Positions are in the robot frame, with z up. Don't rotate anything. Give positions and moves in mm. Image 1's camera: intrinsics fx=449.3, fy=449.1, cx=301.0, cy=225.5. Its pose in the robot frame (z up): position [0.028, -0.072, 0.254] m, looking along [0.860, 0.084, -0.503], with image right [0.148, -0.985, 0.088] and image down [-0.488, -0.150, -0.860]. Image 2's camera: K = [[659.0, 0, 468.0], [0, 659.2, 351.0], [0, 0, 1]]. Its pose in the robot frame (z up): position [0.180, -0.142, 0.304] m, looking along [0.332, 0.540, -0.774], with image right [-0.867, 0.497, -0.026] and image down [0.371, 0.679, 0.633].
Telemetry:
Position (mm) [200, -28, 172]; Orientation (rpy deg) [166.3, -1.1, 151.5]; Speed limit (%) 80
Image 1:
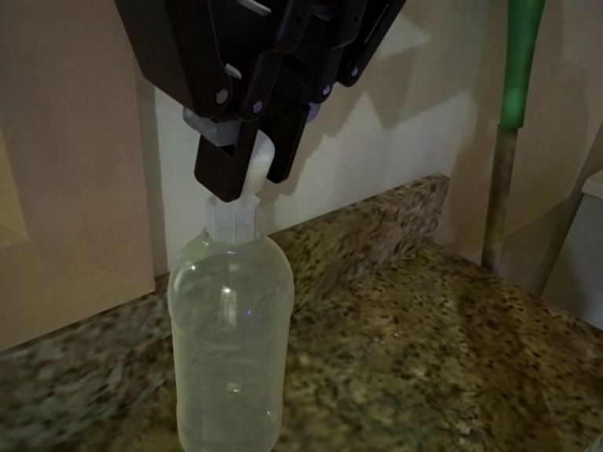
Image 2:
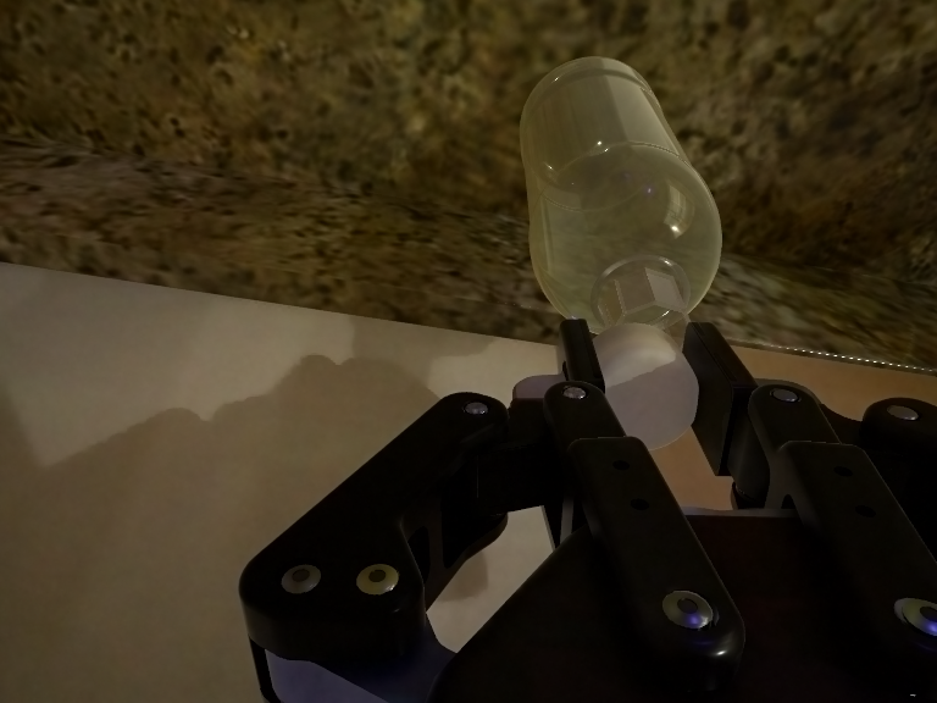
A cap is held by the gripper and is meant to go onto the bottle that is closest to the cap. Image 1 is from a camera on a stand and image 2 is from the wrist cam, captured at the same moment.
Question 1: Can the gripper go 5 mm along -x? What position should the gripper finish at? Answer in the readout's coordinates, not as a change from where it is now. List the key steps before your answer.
Now at [200, -28, 172]
Move by [-5, 0, 0]
x: 200 - 5 = 195
y: -28 + 0 = -28
z: 172 + 0 = 172
So: [195, -28, 172]
